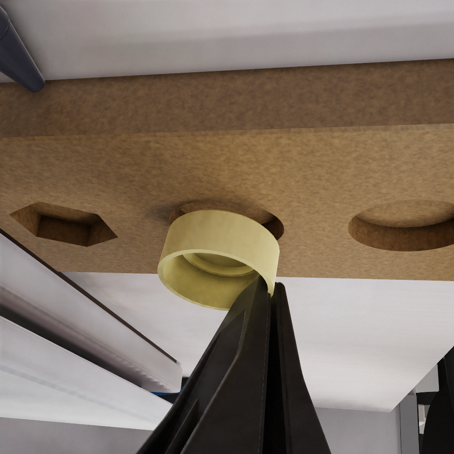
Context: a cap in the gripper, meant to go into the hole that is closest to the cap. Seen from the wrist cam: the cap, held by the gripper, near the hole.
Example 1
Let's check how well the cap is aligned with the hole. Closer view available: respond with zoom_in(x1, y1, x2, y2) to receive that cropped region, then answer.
zoom_in(120, 140, 340, 360)
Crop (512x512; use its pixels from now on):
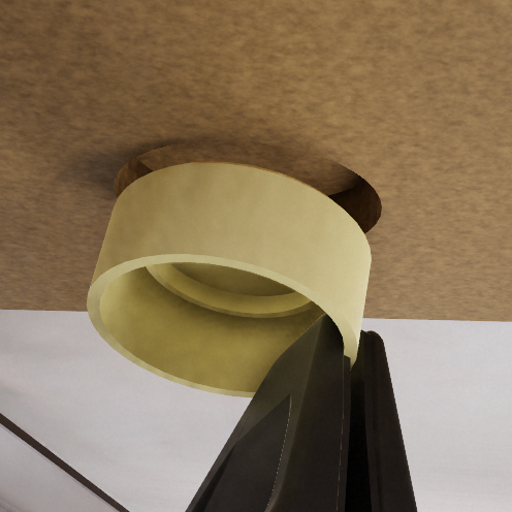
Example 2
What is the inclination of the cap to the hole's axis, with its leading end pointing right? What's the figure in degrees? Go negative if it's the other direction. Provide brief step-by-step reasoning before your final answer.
Leading end at (241, 237)
10 mm back along its center line: (225, 309)
If it were straight, that would be at (233, 317)
The difference has a component of 8.7 px left
At about 8.73 px/mm, that's 8.7 / 8.73 = 1.0 mm
Its tail end leans asin(1.0 / 10) = 6° that way, so its leading end points right
Answer: 6
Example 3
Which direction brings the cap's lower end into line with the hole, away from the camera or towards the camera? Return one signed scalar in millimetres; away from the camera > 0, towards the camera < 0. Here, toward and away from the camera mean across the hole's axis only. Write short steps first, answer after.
Leading end at (241, 237), hole at (247, 202)
Gap along the axis ≈ 6.2 mm
Pushed straight in, it lands at (246, 190)
Its miss has a component of 11.8 px towards the camera
Scale that way ≈ 3.4 px/mm
Offset = 11.8 / 3.4 = 3.5 mm
Answer: 3.5
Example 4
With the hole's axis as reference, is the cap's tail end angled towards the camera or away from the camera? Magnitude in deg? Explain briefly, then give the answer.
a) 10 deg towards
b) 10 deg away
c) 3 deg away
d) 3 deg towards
If it were straight, the cap would be seen about 67° from end-on
It's seen about 57° from end-on
Its tail end leans 67 - 57 = 10° towards the camera, so its leading end points away from the camera
Answer: a
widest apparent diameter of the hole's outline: 268 px
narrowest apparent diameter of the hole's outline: 110 px
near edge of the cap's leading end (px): (252, 159)
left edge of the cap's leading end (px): (114, 213)
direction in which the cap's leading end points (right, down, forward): [0.18, -0.80, 0.57]
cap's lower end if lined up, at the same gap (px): (242, 248)
